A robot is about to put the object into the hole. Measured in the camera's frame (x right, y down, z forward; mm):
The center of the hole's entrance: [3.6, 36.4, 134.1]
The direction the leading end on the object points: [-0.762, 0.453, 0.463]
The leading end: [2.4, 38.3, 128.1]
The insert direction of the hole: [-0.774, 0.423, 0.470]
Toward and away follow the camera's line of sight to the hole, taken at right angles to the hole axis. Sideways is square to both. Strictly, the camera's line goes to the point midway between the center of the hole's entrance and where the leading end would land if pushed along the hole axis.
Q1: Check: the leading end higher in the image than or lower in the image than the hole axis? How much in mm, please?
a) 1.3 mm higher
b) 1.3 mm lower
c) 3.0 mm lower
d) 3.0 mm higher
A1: c
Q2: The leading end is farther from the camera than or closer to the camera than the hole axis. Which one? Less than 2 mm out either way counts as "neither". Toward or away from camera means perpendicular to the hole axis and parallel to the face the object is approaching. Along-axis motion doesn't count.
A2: closer
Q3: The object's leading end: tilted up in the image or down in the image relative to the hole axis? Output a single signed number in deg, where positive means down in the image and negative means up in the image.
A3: +1.9
